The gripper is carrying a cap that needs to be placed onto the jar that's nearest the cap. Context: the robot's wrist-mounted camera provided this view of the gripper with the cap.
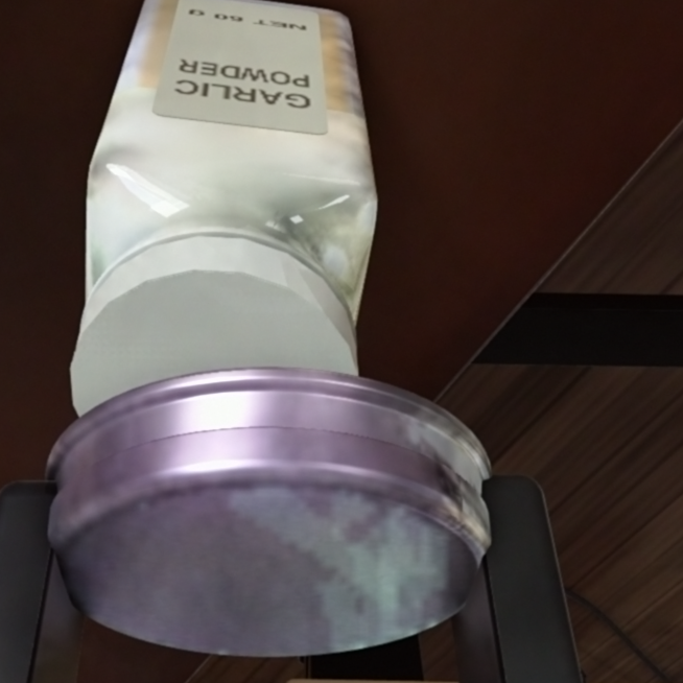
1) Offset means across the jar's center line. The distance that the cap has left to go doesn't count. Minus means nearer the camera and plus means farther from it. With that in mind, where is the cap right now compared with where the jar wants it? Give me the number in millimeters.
-14.3 mm

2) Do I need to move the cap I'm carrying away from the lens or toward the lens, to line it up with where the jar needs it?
I need to move it away from the lens.

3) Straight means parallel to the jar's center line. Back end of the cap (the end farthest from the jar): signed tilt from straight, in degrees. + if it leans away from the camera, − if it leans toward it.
18°

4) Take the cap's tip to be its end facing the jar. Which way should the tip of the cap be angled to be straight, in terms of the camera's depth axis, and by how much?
Away from the camera, 18°

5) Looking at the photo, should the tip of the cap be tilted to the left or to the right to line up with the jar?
To the right.
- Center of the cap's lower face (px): (269, 486)
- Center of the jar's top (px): (215, 393)
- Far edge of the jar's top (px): (211, 499)
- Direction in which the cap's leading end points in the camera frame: [-0.01, -0.83, 0.56]
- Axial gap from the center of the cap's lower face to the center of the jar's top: 3.34 cm
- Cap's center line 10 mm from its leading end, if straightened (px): (268, 557)
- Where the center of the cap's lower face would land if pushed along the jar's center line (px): (272, 307)
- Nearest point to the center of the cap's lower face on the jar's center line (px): (199, 579)
